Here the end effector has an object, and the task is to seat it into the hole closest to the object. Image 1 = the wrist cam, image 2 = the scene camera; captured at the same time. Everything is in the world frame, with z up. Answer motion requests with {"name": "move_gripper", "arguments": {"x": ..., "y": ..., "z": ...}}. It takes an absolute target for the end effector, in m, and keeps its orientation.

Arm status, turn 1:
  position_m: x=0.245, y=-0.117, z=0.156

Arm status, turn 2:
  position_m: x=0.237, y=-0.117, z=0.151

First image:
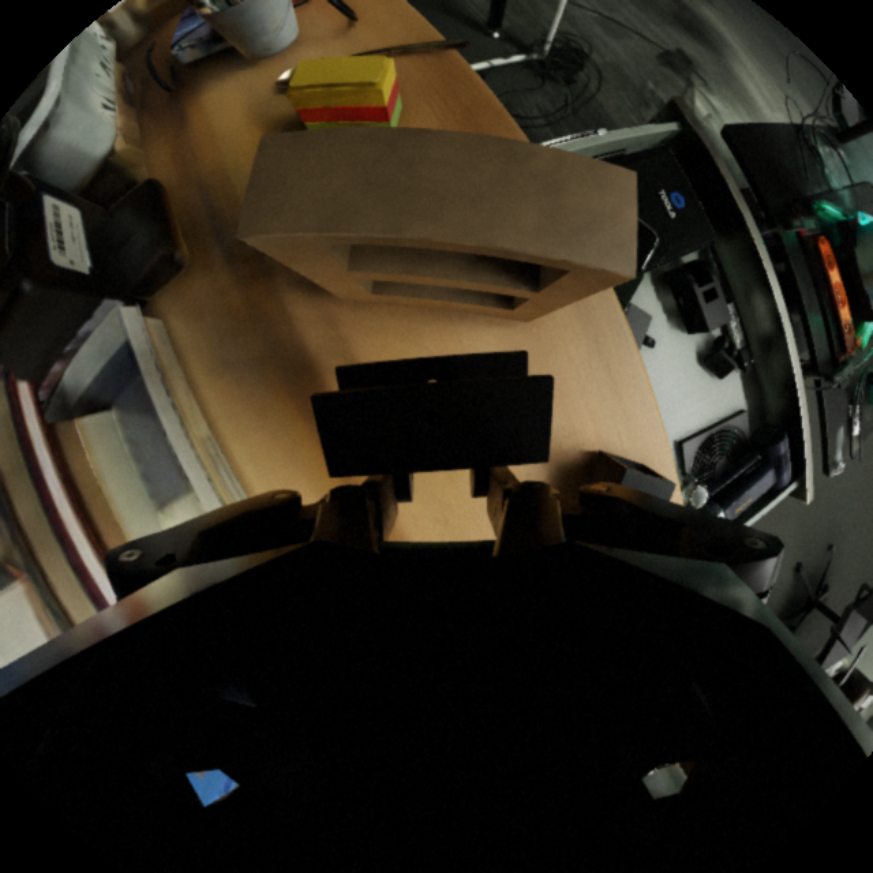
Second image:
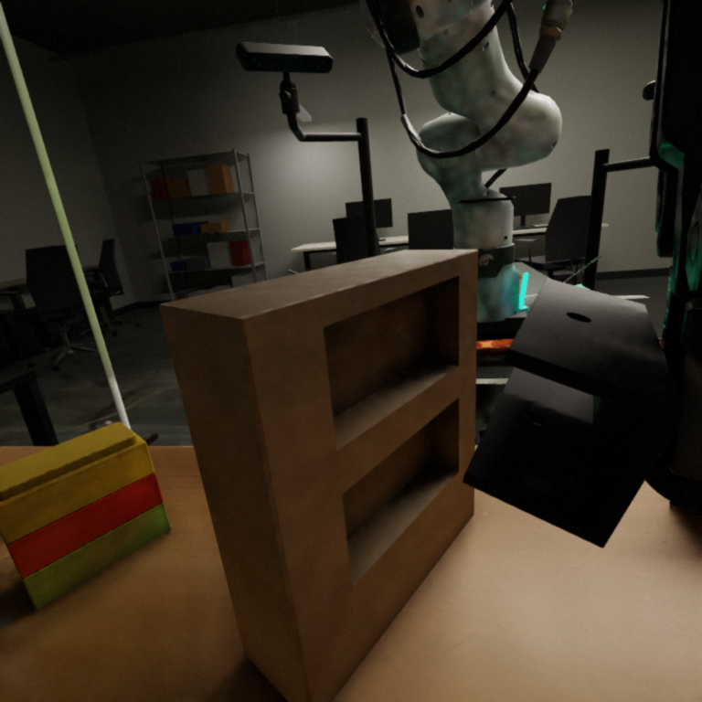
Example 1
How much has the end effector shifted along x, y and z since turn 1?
x=-0.008, y=0.000, z=-0.005
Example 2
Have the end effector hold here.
{"name": "move_gripper", "arguments": {"x": 0.237, "y": -0.117, "z": 0.151}}
